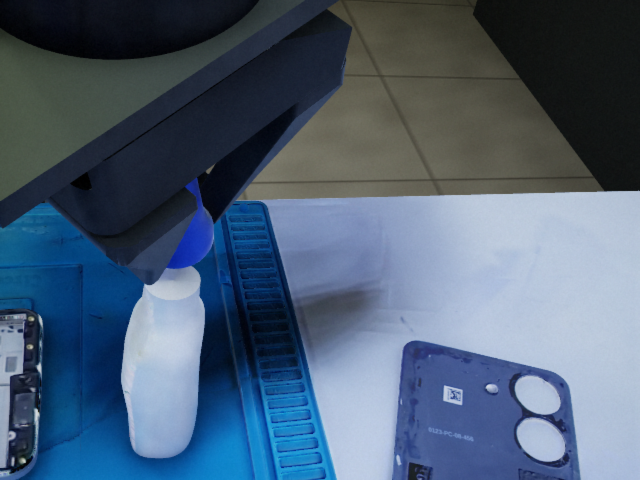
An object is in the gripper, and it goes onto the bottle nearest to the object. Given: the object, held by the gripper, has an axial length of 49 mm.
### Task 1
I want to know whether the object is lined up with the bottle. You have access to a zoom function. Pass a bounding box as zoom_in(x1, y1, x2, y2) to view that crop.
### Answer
zoom_in(110, 160, 280, 330)
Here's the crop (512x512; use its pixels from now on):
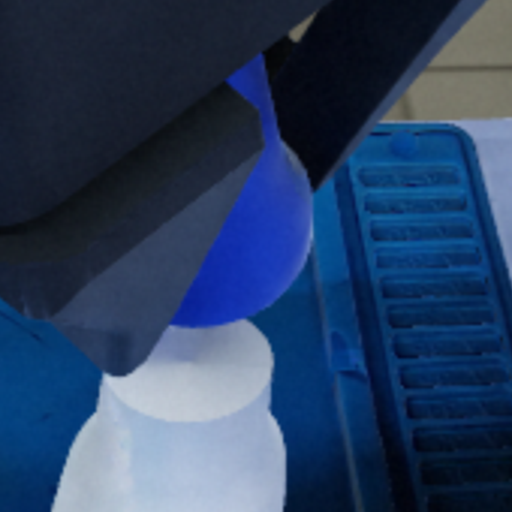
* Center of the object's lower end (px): (199, 236)
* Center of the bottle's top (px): (190, 363)
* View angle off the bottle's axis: 43°
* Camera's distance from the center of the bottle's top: 24.3 cm
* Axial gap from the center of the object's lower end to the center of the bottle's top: 19 mm
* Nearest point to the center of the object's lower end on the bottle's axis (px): (194, 236)
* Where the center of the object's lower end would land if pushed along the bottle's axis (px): (194, 363)

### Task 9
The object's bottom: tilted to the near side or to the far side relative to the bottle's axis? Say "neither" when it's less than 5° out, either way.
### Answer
Far side

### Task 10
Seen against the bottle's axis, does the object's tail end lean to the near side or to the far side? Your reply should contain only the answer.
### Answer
Near side
